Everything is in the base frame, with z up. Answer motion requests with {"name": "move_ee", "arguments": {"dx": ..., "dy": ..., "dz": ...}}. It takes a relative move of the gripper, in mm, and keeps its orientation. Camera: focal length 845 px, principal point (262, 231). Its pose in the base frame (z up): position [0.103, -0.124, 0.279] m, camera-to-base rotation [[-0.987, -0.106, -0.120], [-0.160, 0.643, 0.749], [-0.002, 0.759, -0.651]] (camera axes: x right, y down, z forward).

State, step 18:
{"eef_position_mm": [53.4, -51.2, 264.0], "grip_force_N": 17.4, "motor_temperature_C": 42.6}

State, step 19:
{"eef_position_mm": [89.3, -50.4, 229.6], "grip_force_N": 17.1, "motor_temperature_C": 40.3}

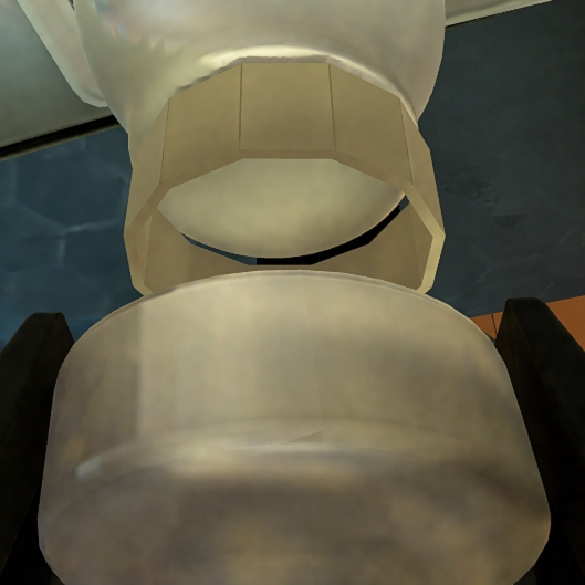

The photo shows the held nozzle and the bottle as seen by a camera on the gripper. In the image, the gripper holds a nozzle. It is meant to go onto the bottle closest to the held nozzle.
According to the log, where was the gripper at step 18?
[53.4, -51.2, 264.0]
